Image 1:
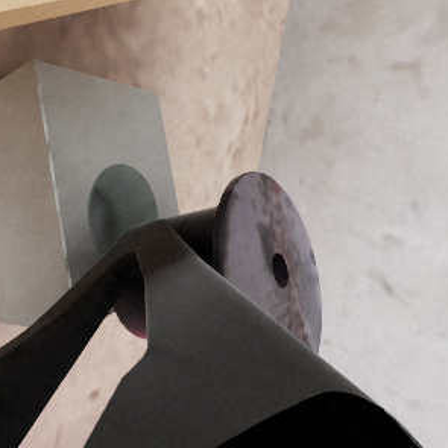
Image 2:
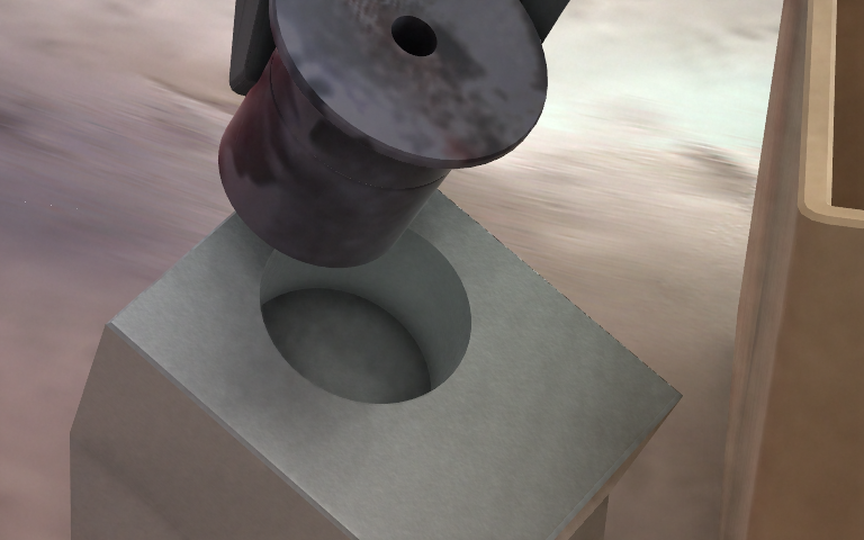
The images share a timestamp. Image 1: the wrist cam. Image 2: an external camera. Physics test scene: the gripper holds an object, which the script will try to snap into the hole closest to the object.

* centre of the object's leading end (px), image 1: [149, 278]
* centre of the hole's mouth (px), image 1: [127, 215]
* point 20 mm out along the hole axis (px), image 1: [175, 209]
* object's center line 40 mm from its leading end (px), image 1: [266, 271]
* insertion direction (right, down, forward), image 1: [-0.81, 0.17, 0.57]
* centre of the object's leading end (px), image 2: [311, 185]
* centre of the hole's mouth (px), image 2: [366, 306]
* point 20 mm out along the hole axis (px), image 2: [396, 247]
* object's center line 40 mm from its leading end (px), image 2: [405, 49]
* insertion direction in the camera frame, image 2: [-0.27, 0.51, 0.82]
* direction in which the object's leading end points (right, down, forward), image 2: [-0.41, 0.52, 0.75]
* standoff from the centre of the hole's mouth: 9.3 mm
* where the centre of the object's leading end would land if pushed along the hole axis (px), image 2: [299, 213]
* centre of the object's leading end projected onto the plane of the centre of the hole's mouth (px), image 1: [127, 278]

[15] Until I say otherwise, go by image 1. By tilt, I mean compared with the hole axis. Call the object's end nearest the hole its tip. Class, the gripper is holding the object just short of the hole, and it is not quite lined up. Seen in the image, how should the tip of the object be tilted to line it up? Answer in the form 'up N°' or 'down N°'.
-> up 4°

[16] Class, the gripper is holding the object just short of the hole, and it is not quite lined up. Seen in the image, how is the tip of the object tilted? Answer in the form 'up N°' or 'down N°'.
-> down 4°

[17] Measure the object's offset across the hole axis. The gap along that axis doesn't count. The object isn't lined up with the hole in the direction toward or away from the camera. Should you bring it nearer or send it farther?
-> Farther

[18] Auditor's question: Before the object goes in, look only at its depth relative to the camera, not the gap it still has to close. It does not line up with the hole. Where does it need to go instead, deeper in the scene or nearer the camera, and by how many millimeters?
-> Deeper in the scene, 1.7 mm

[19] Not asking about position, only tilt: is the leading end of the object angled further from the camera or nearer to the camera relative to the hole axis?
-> further

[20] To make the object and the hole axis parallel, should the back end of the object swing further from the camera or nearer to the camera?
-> further
